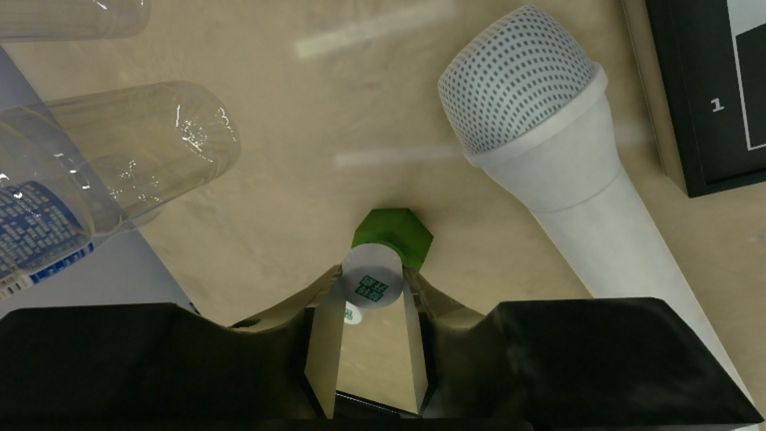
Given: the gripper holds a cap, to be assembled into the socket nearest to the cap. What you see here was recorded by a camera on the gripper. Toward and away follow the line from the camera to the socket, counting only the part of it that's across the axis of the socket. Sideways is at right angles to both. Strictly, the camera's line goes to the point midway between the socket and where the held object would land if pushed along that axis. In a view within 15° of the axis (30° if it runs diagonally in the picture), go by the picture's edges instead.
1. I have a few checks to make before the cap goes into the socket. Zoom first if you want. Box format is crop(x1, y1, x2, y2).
crop(280, 160, 440, 320)
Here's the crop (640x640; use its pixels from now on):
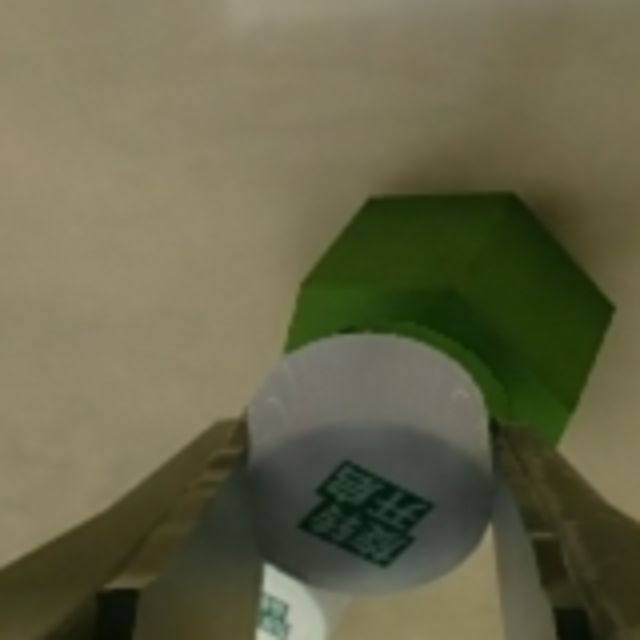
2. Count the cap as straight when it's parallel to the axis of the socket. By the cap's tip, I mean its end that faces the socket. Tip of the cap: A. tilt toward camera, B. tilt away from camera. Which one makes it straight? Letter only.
A
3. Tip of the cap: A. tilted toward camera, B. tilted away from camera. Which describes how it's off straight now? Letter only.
B
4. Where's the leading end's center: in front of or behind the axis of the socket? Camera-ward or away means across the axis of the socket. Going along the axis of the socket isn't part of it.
In front
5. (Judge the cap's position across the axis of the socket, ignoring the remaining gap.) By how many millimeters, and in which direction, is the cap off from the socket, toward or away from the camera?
15 mm toward the camera
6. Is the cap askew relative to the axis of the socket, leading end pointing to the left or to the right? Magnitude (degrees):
20.8 degrees left
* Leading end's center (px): (366,424)
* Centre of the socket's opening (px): (412,406)
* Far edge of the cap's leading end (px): (328,503)
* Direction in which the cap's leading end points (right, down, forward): [-0.02, -0.55, 0.84]
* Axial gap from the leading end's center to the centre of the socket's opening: 0.021 m
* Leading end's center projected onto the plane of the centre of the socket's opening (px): (426,327)
